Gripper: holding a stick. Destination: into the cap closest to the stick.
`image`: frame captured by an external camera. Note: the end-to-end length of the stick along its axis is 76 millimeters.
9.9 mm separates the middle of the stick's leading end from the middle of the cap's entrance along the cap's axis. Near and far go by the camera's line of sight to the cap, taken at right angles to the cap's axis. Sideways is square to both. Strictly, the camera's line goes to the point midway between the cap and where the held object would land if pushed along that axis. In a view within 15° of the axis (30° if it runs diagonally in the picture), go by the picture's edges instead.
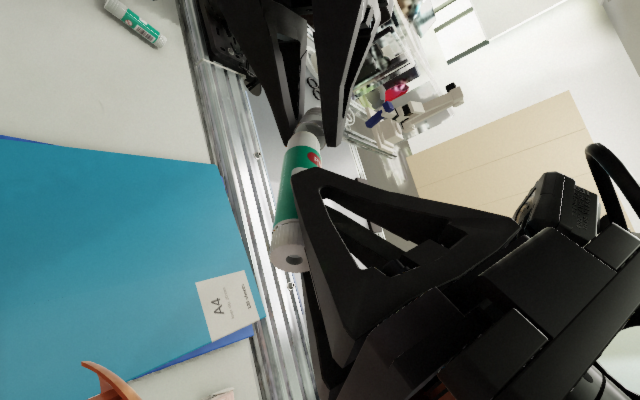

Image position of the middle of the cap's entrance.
[310, 137]
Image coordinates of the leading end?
[304, 142]
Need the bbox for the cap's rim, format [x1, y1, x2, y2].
[295, 122, 325, 151]
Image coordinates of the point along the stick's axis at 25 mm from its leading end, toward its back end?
[301, 172]
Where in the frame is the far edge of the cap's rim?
[303, 148]
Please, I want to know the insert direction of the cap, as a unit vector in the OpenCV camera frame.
[0.26, -0.61, 0.75]
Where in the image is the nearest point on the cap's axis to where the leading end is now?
[304, 145]
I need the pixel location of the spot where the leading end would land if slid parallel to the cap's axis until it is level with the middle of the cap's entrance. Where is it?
[309, 134]
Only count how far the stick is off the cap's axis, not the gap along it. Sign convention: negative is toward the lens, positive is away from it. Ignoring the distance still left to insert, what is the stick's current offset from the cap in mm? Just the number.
-1.3
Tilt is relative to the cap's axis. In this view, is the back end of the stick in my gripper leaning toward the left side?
No
